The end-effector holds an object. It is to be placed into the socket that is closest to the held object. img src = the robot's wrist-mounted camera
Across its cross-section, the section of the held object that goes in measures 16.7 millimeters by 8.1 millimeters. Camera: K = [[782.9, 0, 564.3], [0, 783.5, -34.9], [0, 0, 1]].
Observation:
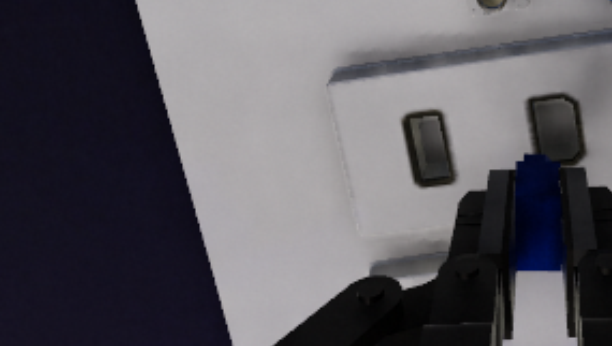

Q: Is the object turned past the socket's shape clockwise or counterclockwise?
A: clockwise
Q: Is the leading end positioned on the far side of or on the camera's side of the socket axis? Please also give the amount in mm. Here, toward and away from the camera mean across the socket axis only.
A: far side, 9.1 mm
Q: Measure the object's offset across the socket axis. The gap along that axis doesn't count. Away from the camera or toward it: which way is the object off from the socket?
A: away
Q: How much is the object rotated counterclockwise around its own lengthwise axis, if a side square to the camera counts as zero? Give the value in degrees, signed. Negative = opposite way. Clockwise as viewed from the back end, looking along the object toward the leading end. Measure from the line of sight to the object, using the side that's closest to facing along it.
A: -3.4
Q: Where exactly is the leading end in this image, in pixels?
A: [536, 180]
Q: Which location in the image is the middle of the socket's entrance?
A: [557, 131]
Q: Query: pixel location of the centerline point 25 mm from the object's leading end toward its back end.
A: [538, 233]
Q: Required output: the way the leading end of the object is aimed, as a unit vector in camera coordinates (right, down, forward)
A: [-0.05, -0.25, 0.97]
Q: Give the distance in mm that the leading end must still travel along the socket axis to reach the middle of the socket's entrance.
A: 11.3 mm
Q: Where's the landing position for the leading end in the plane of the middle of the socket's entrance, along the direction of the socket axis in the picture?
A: [536, 160]
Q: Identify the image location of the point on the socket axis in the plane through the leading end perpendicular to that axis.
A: [558, 150]
